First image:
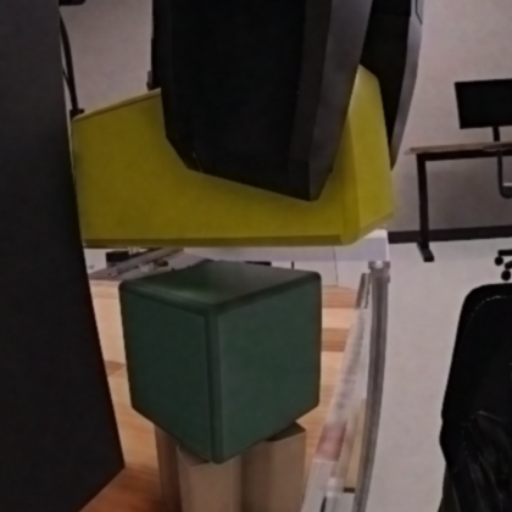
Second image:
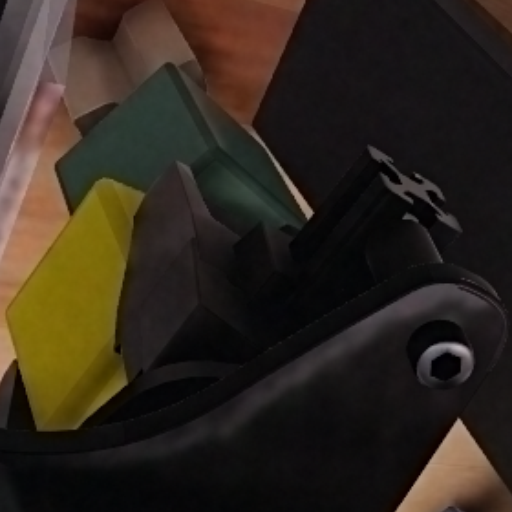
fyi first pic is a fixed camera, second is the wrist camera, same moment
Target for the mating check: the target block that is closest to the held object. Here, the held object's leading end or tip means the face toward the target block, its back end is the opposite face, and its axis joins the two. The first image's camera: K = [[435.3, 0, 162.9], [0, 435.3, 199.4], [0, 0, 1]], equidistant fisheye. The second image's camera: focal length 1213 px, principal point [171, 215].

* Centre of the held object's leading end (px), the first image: [229, 237]
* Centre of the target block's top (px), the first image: [217, 277]
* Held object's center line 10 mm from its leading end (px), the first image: [224, 186]
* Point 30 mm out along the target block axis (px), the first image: [205, 121]
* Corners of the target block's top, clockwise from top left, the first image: [114, 280], [222, 257], [325, 269], [209, 308]
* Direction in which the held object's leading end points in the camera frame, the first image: [0.10, 0.99, 0.01]
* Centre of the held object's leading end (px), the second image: [202, 298]
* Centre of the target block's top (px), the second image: [206, 253]
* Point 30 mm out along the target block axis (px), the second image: [266, 377]
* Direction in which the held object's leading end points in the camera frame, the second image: [-0.29, -0.59, 0.75]
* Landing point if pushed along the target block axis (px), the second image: [189, 270]
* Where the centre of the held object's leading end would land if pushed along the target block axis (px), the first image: [231, 272]
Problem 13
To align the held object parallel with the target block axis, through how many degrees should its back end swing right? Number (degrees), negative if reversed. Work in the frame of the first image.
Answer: 1
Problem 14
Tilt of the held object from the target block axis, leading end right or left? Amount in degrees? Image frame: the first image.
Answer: Right, 1°
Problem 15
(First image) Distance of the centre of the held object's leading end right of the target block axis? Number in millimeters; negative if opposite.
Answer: 3
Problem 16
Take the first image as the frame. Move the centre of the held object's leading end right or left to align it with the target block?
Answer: Left
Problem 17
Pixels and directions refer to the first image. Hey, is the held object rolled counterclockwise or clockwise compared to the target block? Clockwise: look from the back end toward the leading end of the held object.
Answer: Counterclockwise
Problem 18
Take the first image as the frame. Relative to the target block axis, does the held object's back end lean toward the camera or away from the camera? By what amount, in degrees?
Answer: Away, 1°
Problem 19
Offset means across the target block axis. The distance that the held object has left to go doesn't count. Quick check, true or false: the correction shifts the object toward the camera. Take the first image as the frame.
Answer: True
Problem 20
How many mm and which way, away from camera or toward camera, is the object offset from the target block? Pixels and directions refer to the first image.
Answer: 3 mm away from the camera.
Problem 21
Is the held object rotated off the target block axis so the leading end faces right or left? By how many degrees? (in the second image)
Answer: Left, 1°
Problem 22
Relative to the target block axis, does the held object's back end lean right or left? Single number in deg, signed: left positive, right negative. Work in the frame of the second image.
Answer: -1
